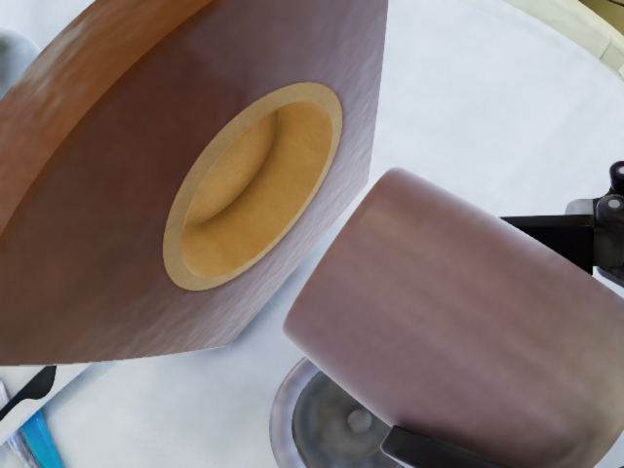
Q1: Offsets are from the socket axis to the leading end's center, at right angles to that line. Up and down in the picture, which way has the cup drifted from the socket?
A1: Up

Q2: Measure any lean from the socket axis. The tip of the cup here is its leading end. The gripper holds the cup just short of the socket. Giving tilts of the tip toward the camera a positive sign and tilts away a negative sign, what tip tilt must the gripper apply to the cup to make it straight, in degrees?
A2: -5°

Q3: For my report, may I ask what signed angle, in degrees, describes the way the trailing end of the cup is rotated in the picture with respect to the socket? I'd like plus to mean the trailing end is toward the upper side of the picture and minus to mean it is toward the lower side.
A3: +4°

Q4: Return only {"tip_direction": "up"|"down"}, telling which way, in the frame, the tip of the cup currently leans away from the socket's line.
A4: {"tip_direction": "down"}
